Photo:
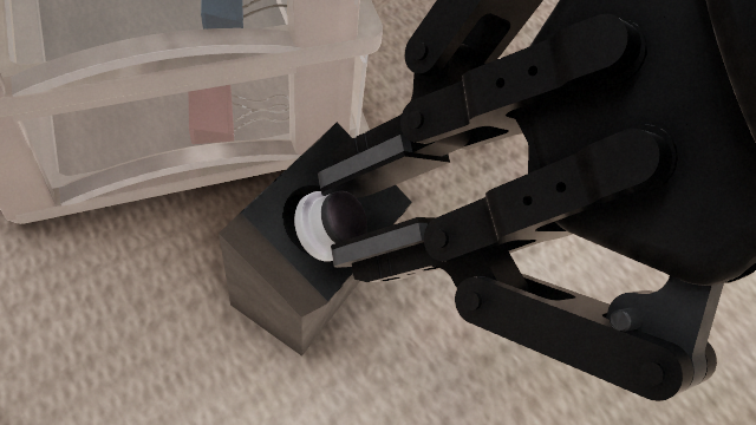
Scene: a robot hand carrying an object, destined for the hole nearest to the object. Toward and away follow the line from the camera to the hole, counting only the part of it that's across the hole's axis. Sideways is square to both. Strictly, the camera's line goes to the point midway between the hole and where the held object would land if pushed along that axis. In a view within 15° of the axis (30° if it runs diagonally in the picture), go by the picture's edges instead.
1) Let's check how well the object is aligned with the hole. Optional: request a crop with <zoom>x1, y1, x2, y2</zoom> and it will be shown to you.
<zoom>240, 140, 430, 330</zoom>
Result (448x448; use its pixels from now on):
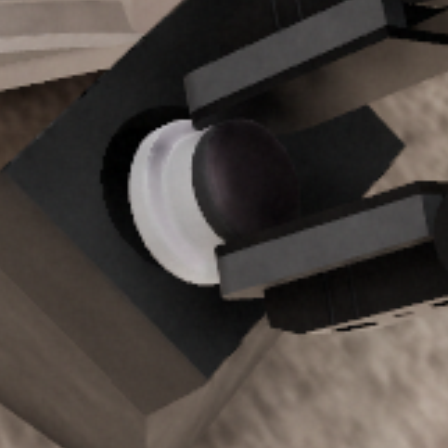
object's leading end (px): (188,205)
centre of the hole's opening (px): (185,190)
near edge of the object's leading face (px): (141,245)
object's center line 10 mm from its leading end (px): (238,186)
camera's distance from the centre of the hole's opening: 24.1 cm
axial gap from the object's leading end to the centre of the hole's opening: 4 mm
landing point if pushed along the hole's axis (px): (175,215)
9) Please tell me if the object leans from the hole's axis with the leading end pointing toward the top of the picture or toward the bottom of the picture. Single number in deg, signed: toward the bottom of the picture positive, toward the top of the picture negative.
-11.4
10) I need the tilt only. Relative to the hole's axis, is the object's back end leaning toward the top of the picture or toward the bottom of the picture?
down
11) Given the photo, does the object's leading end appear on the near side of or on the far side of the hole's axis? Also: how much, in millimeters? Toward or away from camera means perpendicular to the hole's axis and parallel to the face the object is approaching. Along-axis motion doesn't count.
4 mm to the near side
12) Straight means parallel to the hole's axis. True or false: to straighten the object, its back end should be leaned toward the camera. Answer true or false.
true
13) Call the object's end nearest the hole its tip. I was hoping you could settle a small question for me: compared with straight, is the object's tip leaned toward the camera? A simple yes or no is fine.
Yes
